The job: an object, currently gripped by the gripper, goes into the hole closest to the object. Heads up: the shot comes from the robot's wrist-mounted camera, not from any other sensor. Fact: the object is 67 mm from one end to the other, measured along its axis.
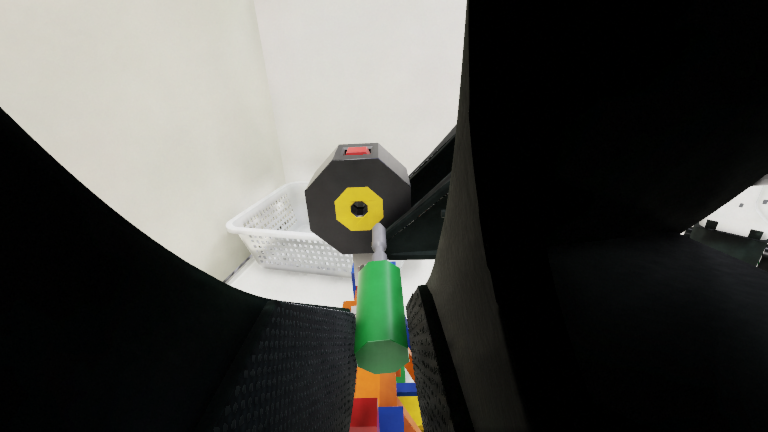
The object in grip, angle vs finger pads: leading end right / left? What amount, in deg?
0°
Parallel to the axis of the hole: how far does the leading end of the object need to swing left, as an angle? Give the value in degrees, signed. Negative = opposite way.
-1
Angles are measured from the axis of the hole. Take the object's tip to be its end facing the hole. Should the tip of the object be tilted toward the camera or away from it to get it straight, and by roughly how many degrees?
Away from the camera, 7°
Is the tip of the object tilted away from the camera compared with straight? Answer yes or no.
no
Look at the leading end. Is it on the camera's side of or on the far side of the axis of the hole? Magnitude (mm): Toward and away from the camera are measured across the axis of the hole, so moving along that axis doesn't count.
4 mm to the far side
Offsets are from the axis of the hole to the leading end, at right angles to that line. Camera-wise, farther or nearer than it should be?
Farther
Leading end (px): [378, 225]
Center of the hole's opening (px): [359, 209]
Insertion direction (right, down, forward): [-0.02, -0.43, 0.90]
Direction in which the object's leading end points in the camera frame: [-0.03, -0.53, 0.85]
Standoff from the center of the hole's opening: 8 mm
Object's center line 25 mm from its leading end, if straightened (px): [379, 255]
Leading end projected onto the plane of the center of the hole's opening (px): [378, 217]
